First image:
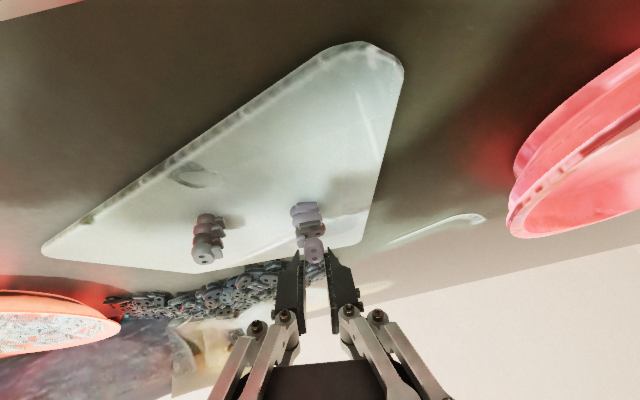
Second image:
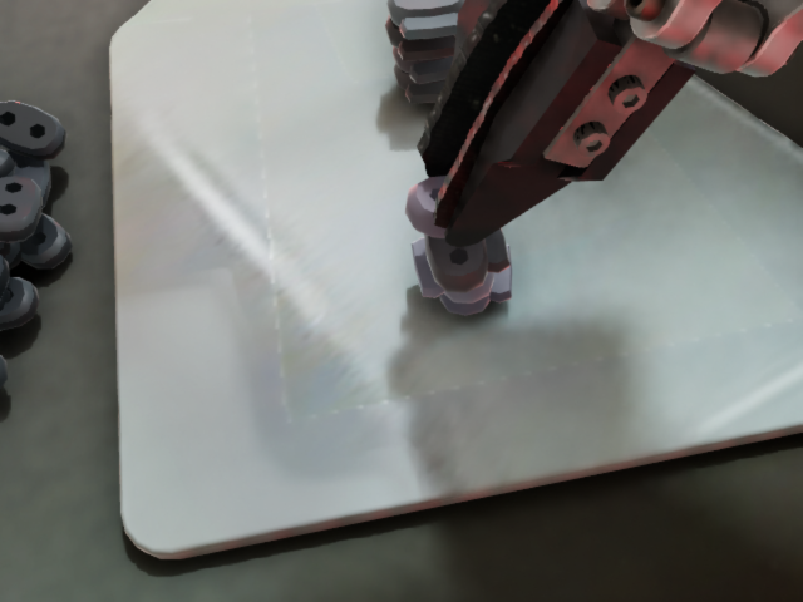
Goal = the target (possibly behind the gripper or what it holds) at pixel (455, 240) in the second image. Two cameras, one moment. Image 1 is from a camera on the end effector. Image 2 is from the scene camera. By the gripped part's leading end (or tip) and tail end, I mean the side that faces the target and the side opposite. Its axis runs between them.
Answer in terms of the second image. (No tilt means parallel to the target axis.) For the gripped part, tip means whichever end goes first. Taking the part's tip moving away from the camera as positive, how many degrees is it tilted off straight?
-8°
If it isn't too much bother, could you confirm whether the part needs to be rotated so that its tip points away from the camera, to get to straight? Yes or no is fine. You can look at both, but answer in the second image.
Yes
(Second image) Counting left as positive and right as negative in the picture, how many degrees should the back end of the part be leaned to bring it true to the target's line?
15°
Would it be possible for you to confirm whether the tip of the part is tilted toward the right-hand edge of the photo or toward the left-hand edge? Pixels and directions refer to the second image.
It is tilted toward the left-hand edge.
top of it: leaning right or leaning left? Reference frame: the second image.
right
